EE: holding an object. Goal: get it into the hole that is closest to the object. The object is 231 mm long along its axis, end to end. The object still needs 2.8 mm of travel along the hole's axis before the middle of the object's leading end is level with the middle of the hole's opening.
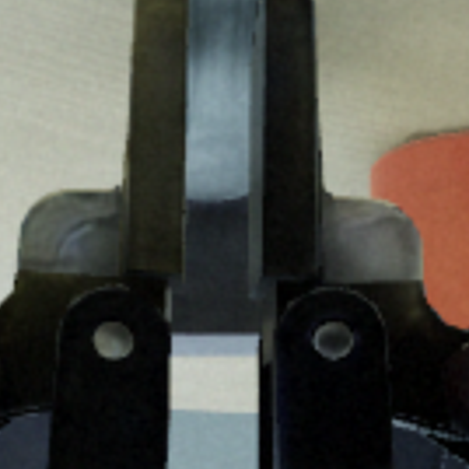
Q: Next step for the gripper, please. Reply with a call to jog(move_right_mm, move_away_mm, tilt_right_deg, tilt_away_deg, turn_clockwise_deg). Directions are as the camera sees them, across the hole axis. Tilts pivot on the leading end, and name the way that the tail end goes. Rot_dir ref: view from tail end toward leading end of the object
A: jog(5.2, 0.4, 2, 0, 0)

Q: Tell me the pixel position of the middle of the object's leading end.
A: (207, 196)

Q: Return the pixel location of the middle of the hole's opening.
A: (231, 203)

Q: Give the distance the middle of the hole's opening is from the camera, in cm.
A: 20.1 cm

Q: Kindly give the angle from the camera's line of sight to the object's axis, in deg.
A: 17°

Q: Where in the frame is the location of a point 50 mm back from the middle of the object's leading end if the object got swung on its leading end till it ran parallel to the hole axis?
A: (225, 107)

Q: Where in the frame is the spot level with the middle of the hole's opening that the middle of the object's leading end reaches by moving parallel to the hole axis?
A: (207, 200)
